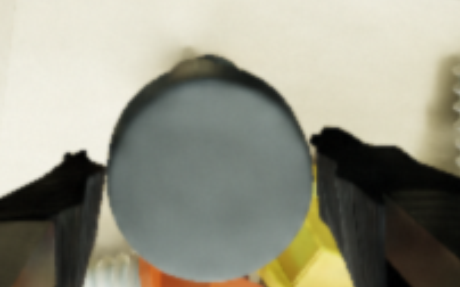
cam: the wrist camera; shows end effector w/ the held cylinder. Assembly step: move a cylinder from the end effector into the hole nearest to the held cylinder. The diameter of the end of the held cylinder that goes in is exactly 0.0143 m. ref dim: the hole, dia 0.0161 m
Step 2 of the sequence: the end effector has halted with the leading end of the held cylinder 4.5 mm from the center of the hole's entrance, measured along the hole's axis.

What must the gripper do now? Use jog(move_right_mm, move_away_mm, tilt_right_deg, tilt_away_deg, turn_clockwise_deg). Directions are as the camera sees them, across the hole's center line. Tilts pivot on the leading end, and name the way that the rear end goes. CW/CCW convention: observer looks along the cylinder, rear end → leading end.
jog(2.8, 2.5, -1, 15, 0)
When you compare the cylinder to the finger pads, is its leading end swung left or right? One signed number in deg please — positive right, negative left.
0
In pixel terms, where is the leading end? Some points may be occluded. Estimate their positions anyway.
(195, 89)
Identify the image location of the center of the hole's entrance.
(208, 87)
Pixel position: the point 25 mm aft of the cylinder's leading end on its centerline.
(201, 124)
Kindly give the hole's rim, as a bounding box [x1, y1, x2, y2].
[171, 54, 245, 120]
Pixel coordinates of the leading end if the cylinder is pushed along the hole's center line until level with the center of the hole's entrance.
(194, 79)
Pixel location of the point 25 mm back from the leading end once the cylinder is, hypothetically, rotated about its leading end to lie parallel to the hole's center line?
(202, 158)
